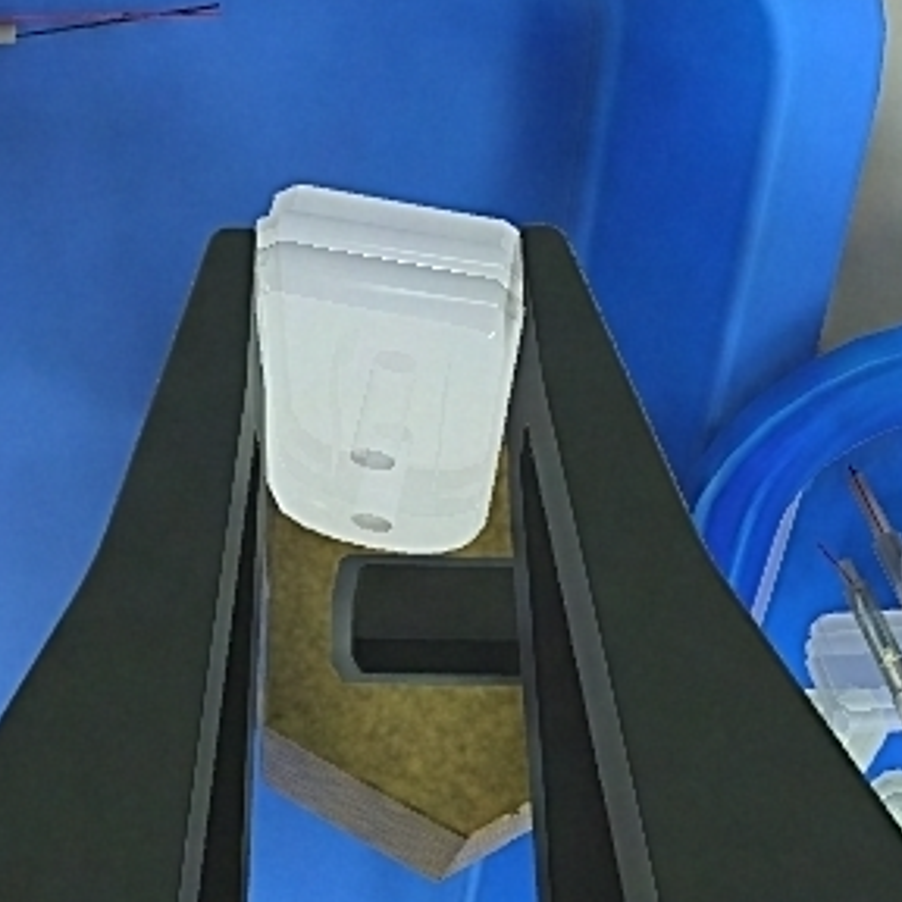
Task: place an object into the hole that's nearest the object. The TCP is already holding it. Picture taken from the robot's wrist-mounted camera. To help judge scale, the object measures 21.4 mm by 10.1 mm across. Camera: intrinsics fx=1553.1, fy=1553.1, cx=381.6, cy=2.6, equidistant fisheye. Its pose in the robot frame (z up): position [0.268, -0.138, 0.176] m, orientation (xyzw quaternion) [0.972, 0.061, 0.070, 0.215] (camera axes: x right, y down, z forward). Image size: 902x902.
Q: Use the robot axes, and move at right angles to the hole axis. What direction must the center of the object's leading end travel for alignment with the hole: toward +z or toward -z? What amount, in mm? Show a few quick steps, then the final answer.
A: Move to the right ≈ 11.4 mm, along [0.95, -0.03, 0.32]
Move away from the viewer ≈ -6.6 mm, along [0.30, 0.42, -0.85]
z: 11.4 × 0.32 + -6.6 × -0.85 = 9.3 mm
=> 9.3 mm +z

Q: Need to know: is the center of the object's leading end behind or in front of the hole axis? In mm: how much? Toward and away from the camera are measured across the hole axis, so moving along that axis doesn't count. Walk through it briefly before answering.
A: Leading end at [381, 506], hole at [465, 619]
Gap along the axis ≈ 8.3 mm
Pushed straight in, it lands at [376, 535]
Its miss has a component of 57.9 px away from the viewer
Scale that way ≈ 8.81 px/mm
Offset = 57.9 / 8.81 = 6.6 mm
=> 6.6 mm behind

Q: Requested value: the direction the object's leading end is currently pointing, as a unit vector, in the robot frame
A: [0.17, -0.91, -0.39]

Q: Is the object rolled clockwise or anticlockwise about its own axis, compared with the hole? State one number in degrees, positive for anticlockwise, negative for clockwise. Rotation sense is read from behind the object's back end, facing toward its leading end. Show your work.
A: Across its leading end, its midline runs from [322, 495] to [441, 518]
Matched to the hole, that would run from [321, 505] to [442, 507]
So it's rolled about 12° clockwise
=> -12

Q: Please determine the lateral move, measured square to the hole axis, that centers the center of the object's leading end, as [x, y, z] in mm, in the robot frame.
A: [8.8, -3.1, 9.3]

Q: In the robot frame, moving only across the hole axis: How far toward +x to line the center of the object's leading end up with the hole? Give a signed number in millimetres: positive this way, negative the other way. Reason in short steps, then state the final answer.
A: Move to the right ≈ 11.4 mm, along [0.95, -0.03, 0.32]
Move away from the viewer ≈ -6.6 mm, along [0.30, 0.42, -0.85]
x: 11.4 × 0.95 + -6.6 × 0.3 = 8.8 mm
=> 8.8

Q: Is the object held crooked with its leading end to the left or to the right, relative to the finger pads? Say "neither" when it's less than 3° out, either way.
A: neither

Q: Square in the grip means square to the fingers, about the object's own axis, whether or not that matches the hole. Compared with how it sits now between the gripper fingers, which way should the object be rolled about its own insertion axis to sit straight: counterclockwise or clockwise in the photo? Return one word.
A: counterclockwise

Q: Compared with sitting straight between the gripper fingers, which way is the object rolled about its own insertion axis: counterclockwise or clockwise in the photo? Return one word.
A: clockwise

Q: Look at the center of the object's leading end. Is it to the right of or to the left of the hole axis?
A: Left

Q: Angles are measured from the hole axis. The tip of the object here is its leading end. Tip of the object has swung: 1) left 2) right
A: 2

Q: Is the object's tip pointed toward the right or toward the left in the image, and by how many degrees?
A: Toward the right, 4°

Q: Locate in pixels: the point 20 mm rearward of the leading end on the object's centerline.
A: [384, 419]

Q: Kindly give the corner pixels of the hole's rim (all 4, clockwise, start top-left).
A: [352, 563], [574, 567], [579, 675], [351, 672]

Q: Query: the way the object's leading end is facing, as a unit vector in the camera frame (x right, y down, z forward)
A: [-0.01, 0.67, 0.74]

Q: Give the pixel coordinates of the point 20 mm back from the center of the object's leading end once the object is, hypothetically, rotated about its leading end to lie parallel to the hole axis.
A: [397, 424]
